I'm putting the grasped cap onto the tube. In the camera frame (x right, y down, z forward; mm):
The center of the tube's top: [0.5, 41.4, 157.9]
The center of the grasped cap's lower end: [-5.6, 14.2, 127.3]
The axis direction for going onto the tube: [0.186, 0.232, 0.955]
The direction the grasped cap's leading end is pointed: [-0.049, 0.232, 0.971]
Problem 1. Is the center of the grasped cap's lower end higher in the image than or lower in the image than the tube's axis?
higher

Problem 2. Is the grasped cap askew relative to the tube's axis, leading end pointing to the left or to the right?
left

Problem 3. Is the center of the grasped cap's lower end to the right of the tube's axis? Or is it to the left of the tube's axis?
right
